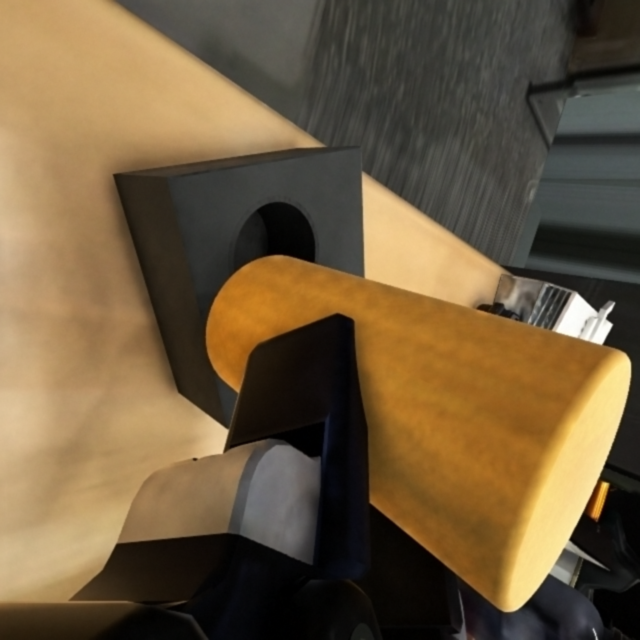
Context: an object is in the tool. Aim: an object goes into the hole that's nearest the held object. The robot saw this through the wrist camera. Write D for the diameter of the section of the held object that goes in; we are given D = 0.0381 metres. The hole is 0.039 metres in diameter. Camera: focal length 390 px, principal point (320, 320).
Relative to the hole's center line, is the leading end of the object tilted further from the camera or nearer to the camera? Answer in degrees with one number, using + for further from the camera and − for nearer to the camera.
6
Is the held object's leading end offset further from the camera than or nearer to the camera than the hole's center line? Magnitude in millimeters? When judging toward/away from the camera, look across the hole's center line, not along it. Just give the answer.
nearer, 23.4 mm
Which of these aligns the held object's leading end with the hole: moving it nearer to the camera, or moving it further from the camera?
further
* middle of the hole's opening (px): (278, 257)
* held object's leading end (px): (270, 324)
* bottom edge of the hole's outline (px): (262, 309)
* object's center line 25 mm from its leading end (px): (332, 357)
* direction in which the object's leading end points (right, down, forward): [-0.65, -0.29, 0.71]
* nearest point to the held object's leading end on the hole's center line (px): (342, 272)
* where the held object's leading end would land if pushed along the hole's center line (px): (208, 299)
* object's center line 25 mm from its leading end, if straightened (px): (341, 353)
